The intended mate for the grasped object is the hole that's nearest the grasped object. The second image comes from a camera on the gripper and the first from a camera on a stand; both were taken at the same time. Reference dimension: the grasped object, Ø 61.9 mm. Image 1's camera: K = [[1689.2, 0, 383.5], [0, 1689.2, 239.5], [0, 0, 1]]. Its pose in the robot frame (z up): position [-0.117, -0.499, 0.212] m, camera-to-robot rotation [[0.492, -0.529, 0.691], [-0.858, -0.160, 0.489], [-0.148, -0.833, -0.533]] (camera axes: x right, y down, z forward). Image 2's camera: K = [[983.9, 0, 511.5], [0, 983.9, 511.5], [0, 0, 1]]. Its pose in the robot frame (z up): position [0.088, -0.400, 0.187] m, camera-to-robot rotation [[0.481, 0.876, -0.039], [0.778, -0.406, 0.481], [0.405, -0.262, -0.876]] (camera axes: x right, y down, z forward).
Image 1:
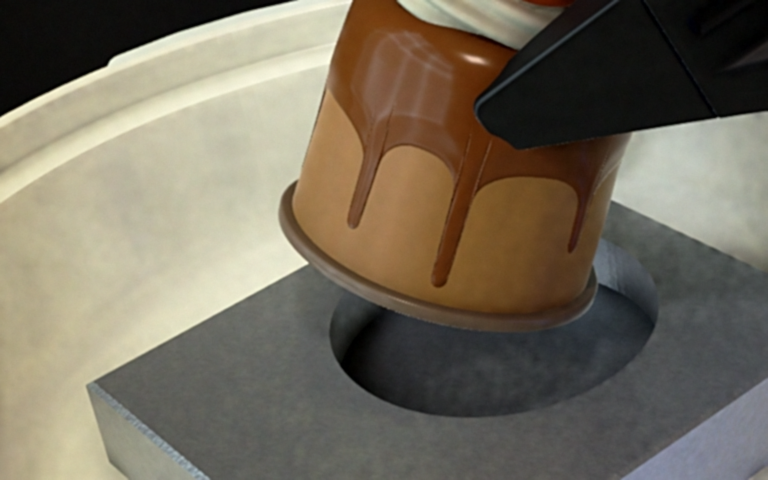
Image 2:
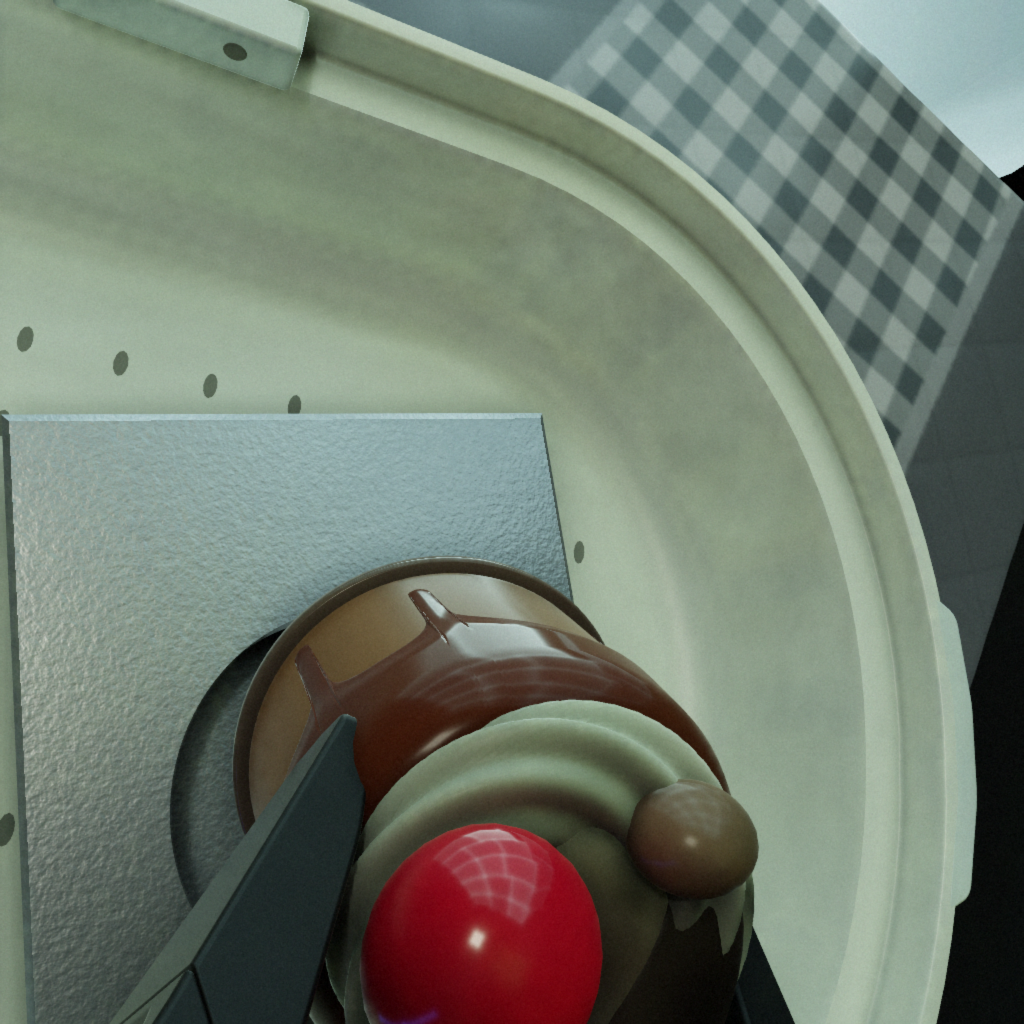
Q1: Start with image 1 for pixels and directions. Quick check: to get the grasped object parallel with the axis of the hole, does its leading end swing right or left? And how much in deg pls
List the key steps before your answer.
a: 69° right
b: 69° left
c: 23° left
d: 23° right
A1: Leading end at (435, 252)
30 mm back along its center line: (476, 108)
If it were straight, that would be at (414, 114)
The difference has a component of 63.1 px right
At about 5.5 px/mm, that's 63.1 / 5.5 = 11.5 mm
Its tail end leans asin(11.5 / 30) = 23° that way, so its leading end points left
Answer: d
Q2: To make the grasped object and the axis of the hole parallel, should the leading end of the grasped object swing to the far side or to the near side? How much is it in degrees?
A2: Far side, 7°
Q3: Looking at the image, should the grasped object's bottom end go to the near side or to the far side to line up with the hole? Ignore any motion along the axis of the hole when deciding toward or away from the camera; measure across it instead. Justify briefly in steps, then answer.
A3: Image 1: leading end at (435, 252), hole at (492, 312)
Image 2: leading end at (437, 747), hole at (373, 794)
Let g be the gap along the axis, d the offset away from image 1's camera, and s the offset to the right in image 1
s ≈ -8.9 mm
In image 1 it looks 12.8 mm out along the axis: 0.82 g + 0.58 d + 0.01 s = 12.8
In image 2 it looks 9.9 mm out along the axis: 0.28 g + 0.85 d - 0.45 s = 9.9
Solving: g = 14.1 mm, d = 2.3 mm
Answer: Near side
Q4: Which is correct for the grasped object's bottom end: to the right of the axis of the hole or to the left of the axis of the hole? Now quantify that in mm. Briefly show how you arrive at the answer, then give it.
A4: Leading end at (435, 252), hole at (492, 312)
Gap along the axis ≈ 14.1 mm
Pushed straight in, it lands at (445, 312)
Its miss has a component of 46.0 px left
Scale that way ≈ 5.15 px/mm
Offset = 46.0 / 5.15 = 8.9 mm
Answer: Left, 8.9 mm
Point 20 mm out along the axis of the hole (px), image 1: (479, 225)
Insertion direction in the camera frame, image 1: [0.15, 0.83, 0.53]
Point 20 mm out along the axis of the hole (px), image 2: (411, 793)
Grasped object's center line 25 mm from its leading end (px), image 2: (481, 813)
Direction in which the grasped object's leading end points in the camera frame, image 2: [-0.31, -0.13, 0.94]
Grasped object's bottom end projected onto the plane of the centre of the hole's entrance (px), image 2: (409, 751)
